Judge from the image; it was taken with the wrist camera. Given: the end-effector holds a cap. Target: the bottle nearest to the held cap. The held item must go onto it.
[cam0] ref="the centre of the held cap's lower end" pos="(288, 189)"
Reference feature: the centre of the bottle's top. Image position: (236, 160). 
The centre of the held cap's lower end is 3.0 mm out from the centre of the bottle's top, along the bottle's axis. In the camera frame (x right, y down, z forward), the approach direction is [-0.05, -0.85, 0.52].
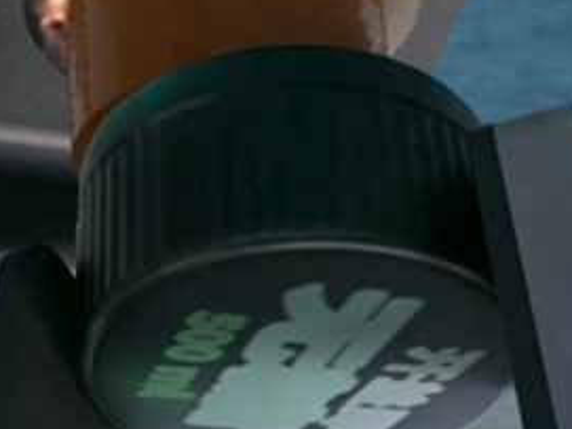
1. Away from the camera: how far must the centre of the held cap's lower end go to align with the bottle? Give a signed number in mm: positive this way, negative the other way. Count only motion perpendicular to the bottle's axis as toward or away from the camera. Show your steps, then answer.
Leading end at (288, 189), bottle at (236, 160)
Gap along the axis ≈ 3.0 mm
Pushed straight on, it lands at (285, 154)
Its miss has a component of 3.4 px closer to the camera
Scale that way ≈ 6.66 px/mm
Offset = 3.4 / 6.66 = 0.5 mm
Final answer: 0.5
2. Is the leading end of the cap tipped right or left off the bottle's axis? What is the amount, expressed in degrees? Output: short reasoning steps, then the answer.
Leading end at (288, 189)
10 mm back along its center line: (294, 301)
If it were straight, that would be at (297, 313)
The difference has a component of 2.6 px left
At about 14.31 px/mm, that's 2.6 / 14.31 = 0.2 mm
Its tail end leans asin(0.2 / 10) = 1° that way, so its leading end points right
Final answer: Right, 1 degree
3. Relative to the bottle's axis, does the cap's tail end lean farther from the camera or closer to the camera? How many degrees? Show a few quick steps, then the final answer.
Leading end at (288, 189)
10 mm back along its center line: (294, 301)
If it were straight, that would be at (297, 313)
The difference has a component of 10.2 px closer to the camera
At about 5.74 px/mm, that's 10.2 / 5.74 = 1.8 mm
Its tail end leans asin(1.8 / 10) = 10° that way, so its leading end points farther from the camera
Final answer: Closer, 10 degrees
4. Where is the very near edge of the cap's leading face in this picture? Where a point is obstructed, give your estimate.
(282, 40)
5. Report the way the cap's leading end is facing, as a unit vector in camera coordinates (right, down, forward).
[-0.03, -0.75, 0.66]
